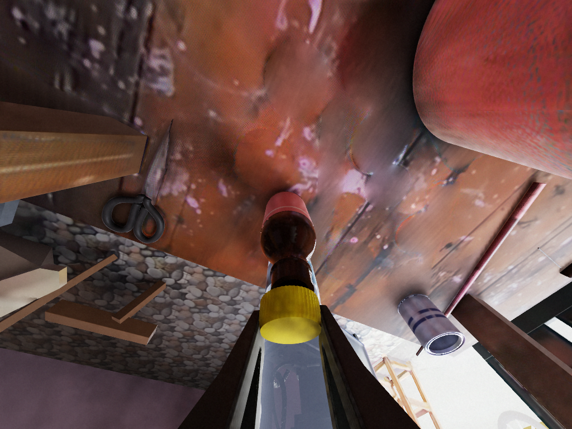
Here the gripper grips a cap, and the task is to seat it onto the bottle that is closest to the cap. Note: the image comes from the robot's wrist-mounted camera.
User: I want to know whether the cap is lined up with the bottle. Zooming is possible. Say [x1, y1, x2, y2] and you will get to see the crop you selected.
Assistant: [250, 260, 350, 360]
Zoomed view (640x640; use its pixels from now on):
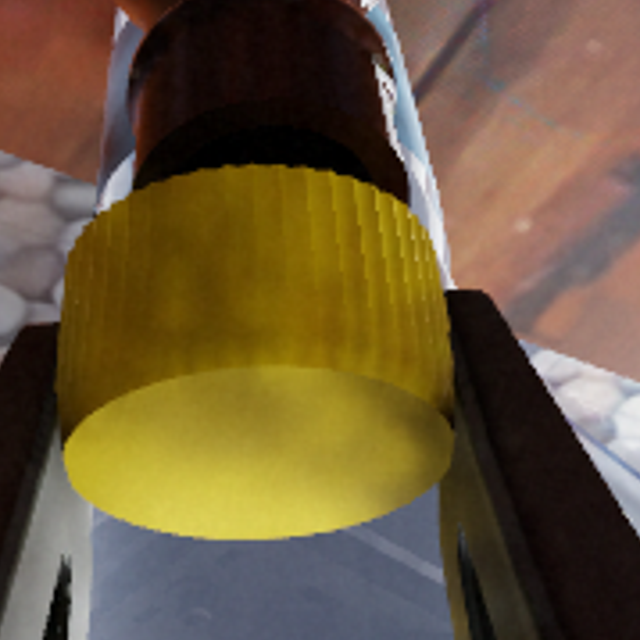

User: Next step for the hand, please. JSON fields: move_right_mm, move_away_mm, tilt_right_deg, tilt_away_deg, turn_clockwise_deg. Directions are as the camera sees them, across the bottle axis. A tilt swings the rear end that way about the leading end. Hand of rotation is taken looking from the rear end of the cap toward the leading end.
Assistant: {"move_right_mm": 2.1, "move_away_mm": -0.5, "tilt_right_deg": 1, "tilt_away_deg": -11, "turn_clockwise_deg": 0}

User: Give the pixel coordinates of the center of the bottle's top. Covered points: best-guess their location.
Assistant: (270, 206)

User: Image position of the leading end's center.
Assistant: (251, 272)

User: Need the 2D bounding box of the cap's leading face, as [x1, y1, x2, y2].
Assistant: [66, 163, 435, 363]

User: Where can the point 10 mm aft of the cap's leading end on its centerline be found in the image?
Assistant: (257, 402)

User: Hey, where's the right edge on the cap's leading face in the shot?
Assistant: (435, 262)

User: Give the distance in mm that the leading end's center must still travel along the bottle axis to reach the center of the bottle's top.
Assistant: 6.2 mm
